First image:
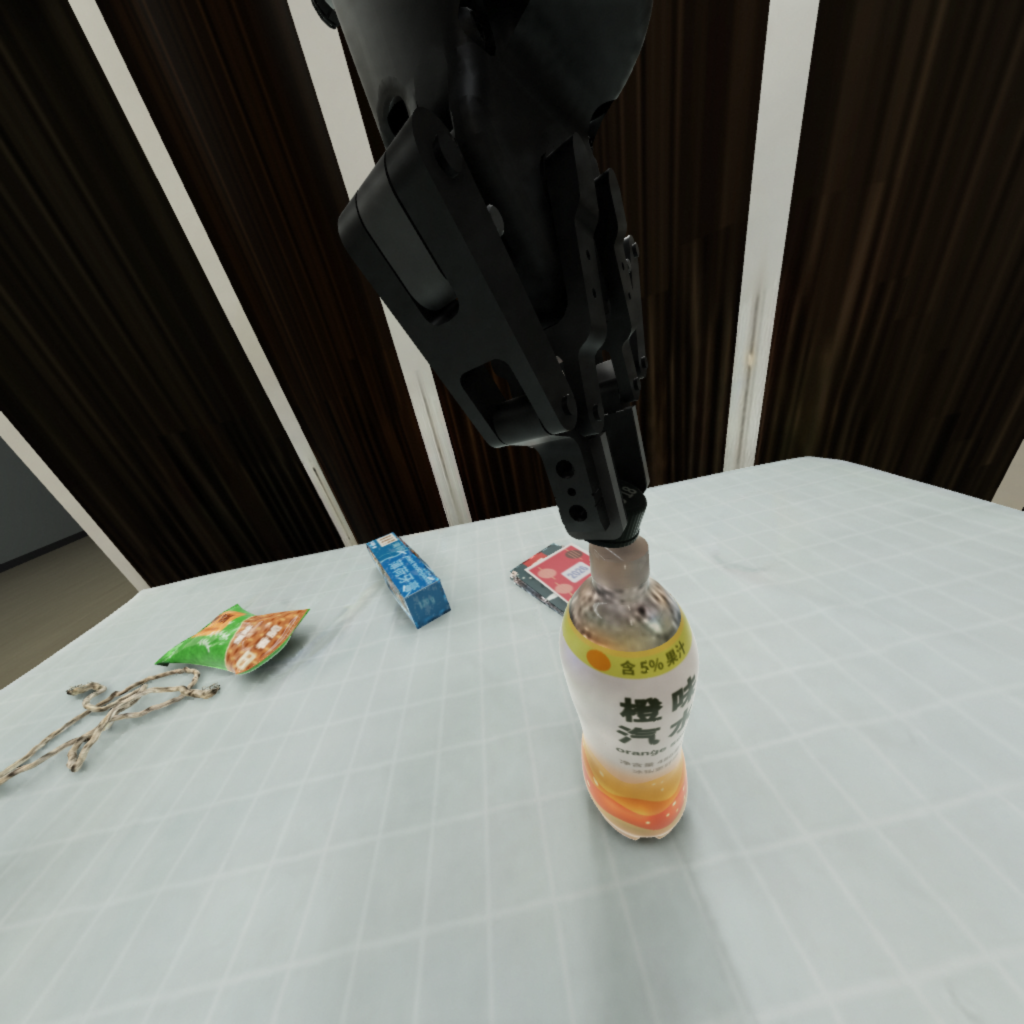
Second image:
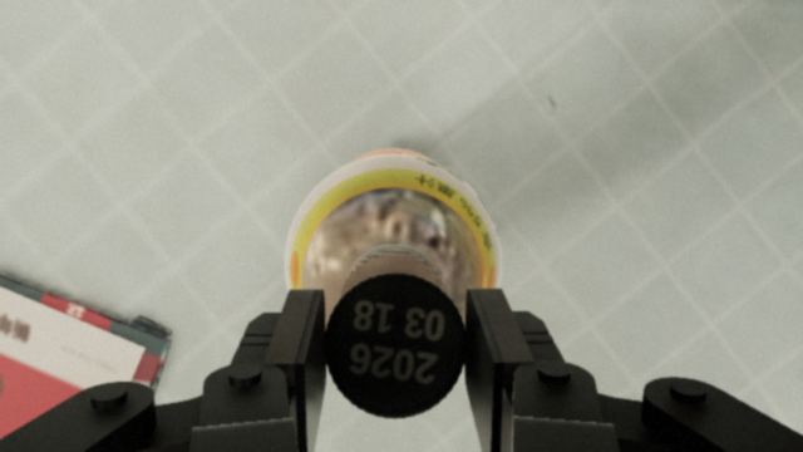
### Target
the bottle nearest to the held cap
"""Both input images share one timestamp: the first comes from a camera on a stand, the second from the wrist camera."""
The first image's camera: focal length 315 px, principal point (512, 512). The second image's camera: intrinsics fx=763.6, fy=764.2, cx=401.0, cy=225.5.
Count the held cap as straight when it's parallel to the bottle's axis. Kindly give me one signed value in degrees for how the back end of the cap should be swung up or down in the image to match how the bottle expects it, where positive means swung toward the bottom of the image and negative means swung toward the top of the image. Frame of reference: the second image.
+18°
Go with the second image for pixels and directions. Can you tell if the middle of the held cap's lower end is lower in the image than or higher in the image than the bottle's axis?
Lower
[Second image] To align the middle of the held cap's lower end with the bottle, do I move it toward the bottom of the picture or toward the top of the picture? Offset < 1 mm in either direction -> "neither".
Up
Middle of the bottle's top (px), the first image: (617, 545)
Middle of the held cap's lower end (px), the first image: (601, 524)
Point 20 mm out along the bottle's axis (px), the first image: (615, 505)
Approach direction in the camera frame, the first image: [0.19, 0.88, 0.43]
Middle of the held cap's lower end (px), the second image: (395, 346)
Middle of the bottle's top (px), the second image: (393, 308)
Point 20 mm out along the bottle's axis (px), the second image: (394, 329)
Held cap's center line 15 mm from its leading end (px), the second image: (396, 342)
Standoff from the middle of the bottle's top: 10 mm
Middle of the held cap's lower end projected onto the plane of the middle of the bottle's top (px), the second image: (394, 335)
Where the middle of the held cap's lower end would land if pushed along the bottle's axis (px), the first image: (603, 543)
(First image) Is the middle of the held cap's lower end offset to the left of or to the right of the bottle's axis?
Left
